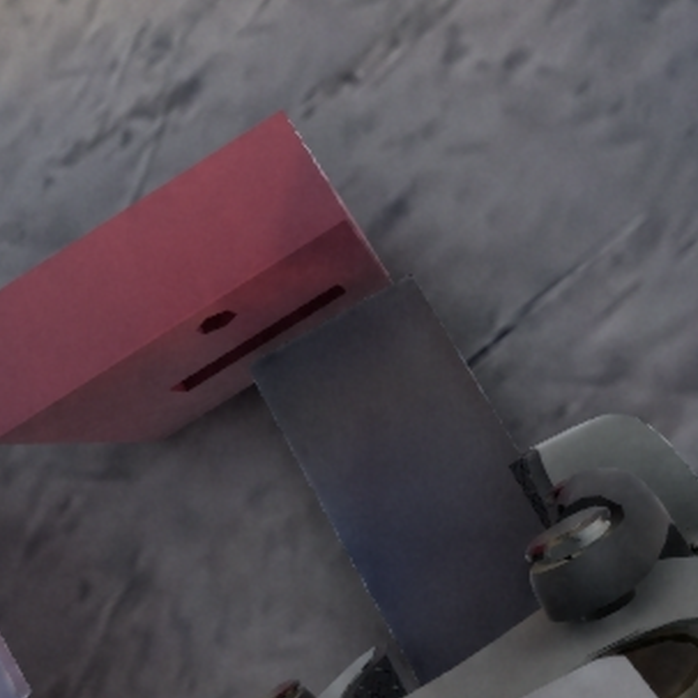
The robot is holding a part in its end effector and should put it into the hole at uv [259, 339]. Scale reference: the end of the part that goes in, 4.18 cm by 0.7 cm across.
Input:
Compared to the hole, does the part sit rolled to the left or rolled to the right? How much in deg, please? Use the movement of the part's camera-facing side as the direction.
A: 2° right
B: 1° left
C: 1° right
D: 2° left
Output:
A
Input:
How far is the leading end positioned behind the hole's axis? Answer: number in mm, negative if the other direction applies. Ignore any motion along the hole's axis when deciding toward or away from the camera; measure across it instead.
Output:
1
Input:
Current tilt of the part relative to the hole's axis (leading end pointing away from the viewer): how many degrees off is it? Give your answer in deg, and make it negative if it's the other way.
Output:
-1
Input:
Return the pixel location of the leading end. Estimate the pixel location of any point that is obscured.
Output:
(329, 319)
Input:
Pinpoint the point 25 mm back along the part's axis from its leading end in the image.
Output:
(384, 416)
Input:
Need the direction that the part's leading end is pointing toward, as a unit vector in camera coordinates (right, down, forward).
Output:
[-0.50, -0.85, 0.14]
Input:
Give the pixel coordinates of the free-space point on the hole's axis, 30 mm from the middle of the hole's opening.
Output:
(327, 459)
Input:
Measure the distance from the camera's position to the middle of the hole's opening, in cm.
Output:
14.3 cm
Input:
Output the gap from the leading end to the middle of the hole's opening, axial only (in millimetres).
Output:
3
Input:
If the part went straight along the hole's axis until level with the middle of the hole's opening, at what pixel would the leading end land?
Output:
(323, 307)
